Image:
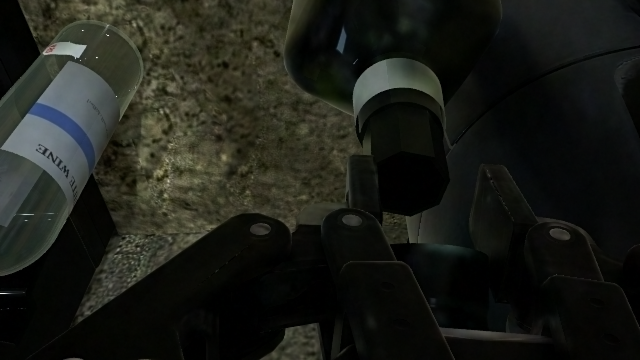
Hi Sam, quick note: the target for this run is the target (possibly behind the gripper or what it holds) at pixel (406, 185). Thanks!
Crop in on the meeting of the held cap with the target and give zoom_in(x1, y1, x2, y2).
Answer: zoom_in(290, 70, 570, 350)
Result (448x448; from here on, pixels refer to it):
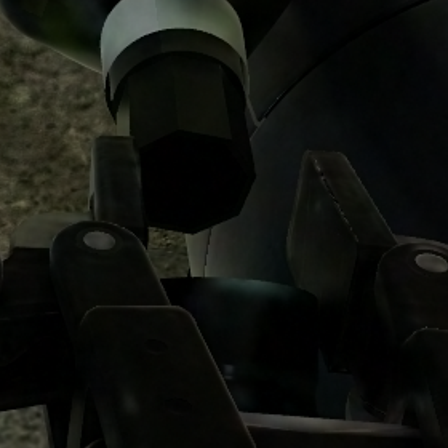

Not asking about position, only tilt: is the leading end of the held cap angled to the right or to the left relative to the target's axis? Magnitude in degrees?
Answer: 8 degrees right

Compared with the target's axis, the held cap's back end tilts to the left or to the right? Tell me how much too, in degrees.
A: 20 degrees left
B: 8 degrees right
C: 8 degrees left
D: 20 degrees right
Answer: C

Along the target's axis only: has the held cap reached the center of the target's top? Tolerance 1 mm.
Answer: no
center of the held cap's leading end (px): [218, 297]
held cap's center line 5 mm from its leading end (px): [217, 328]
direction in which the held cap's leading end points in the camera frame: [0.08, -0.95, 0.30]
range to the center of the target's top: 18.2 cm

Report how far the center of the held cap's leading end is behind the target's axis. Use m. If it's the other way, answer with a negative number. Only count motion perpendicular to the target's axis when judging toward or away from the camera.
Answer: -0.0016

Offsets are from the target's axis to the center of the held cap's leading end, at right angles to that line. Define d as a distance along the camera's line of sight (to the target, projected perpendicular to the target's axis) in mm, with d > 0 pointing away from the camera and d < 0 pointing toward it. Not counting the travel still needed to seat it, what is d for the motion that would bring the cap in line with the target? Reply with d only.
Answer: 1.6
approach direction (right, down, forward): [0.05, -0.63, 0.77]
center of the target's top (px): [185, 184]

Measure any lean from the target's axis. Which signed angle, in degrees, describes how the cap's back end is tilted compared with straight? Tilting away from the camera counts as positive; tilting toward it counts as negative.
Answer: +32°

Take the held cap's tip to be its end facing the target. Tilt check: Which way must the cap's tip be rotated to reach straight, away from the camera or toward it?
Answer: The tip must be rotated 32° away from the camera.
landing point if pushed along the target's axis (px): [203, 175]
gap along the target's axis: 0.0309 m
